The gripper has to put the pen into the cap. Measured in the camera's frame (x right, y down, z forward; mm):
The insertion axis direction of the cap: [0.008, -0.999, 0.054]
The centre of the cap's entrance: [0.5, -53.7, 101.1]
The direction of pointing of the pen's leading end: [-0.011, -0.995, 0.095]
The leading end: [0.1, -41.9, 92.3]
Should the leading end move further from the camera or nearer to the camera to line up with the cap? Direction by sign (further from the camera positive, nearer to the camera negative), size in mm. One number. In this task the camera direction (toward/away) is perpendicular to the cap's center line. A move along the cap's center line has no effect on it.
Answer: 8.2
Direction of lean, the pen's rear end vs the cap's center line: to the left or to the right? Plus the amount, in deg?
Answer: Right, 1 degree
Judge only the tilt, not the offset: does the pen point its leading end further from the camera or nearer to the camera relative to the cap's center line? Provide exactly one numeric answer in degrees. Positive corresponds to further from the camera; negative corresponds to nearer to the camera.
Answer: 2
